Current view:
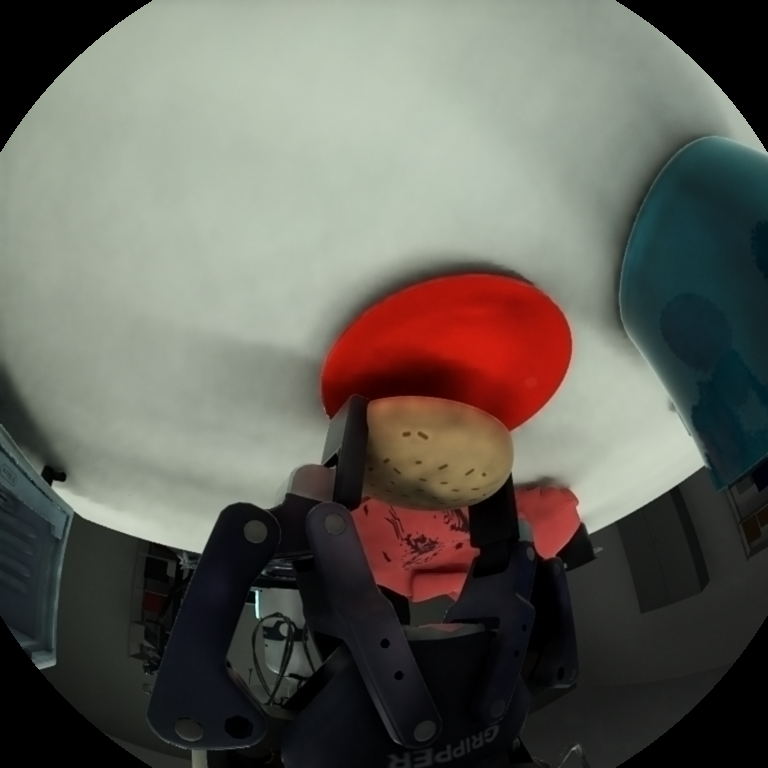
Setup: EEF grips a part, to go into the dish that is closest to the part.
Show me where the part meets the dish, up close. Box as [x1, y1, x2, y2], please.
[230, 130, 660, 560]
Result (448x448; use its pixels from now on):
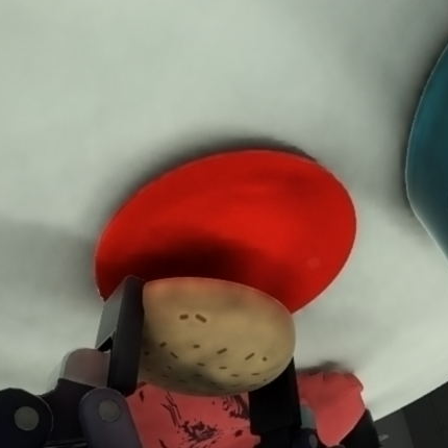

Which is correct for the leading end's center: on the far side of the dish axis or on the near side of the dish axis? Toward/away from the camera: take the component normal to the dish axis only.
far side

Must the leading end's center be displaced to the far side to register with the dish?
no

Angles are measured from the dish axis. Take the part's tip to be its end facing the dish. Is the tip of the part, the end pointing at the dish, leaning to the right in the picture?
Yes

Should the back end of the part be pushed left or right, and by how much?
Right, 14.3°

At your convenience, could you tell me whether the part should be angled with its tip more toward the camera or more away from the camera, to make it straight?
Away

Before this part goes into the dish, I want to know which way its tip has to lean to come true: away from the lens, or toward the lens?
Away from the lens

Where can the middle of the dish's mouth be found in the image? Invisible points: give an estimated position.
x=233, y=275

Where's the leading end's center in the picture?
x=202, y=325

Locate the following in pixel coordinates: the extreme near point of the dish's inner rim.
x=217, y=180

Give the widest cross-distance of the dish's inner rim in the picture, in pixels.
231 px

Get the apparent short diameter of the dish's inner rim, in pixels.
146 px

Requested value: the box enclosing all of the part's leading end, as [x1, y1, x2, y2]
[115, 274, 291, 356]

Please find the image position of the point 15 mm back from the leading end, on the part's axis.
x=198, y=363

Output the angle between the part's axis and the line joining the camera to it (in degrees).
64.3 deg

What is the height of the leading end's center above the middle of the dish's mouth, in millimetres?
11.7 mm

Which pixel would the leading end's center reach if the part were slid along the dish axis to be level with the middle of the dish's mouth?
x=197, y=299

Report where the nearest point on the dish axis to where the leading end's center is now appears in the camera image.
x=241, y=302
